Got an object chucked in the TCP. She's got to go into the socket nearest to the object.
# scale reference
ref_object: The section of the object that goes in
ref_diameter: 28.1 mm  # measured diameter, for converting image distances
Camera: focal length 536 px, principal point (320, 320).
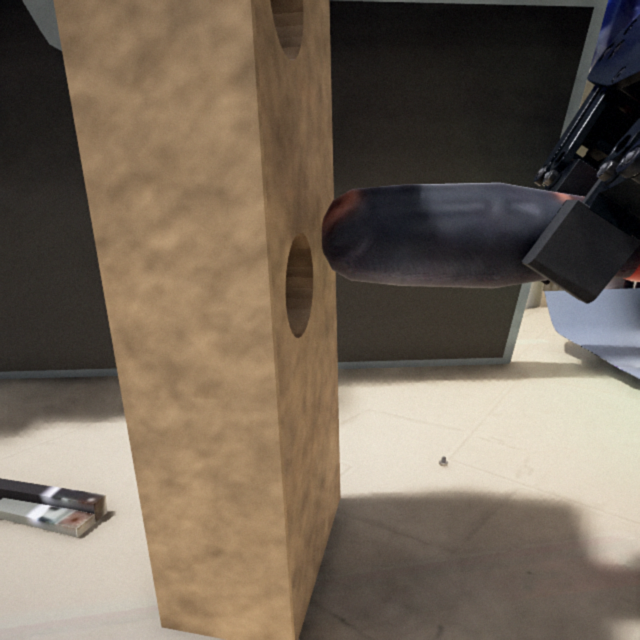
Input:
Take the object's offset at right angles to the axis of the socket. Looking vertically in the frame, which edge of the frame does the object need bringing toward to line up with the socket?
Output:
The bottom edge
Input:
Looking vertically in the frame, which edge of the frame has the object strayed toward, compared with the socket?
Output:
The top edge
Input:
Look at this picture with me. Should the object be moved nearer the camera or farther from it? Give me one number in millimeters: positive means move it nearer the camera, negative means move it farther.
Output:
+2.8 mm
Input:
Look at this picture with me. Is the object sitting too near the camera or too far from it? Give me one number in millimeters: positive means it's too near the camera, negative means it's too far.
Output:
-2.8 mm
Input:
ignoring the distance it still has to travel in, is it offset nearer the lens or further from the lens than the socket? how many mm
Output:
further from the lens, 2.8 mm
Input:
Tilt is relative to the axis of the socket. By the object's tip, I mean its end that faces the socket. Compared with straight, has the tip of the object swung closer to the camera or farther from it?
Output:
closer
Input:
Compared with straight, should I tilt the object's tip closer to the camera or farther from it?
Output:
Farther from the camera.
